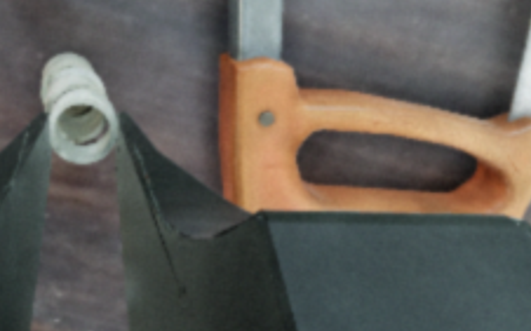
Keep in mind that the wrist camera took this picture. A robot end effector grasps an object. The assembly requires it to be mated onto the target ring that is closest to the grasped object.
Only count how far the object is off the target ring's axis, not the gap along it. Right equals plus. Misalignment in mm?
2 mm
